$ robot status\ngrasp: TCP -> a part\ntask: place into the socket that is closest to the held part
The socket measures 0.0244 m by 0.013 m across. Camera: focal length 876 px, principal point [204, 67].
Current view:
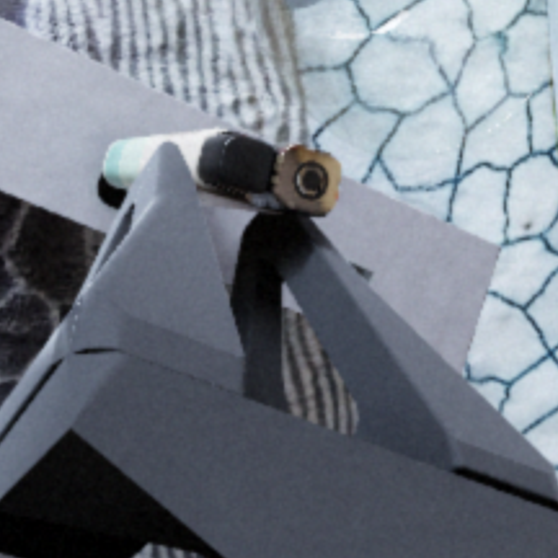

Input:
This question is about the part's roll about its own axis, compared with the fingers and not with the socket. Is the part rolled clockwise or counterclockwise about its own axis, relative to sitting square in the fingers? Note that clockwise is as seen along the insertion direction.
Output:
Counterclockwise
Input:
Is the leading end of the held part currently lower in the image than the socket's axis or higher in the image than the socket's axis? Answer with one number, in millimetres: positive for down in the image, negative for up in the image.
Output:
-5.6
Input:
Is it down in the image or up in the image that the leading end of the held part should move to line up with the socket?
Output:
Down
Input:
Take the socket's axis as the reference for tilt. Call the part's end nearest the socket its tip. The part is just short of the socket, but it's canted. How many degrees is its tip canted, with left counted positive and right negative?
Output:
+4°
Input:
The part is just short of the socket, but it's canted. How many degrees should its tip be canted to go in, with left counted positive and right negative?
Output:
-4°
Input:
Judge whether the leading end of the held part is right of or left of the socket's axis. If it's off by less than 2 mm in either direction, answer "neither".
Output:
neither
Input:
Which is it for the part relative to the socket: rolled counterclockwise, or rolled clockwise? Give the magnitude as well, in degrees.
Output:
Counterclockwise, 7 degrees
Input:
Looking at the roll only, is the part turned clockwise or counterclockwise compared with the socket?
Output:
Counterclockwise
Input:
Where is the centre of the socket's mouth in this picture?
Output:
[144, 193]
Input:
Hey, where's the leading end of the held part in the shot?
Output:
[147, 171]
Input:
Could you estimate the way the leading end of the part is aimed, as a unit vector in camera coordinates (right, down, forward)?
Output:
[-0.35, 0.11, 0.93]
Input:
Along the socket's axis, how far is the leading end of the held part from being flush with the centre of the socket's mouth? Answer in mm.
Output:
Can't tell exactly when looking along the axis: probably 0 to 23 mm. A look from the side would help.
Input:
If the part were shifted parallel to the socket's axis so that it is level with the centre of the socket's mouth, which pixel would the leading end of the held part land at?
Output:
[146, 171]
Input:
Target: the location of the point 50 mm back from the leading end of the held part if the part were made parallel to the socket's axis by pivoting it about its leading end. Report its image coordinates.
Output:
[203, 171]
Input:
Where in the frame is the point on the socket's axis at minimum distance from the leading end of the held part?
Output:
[146, 193]
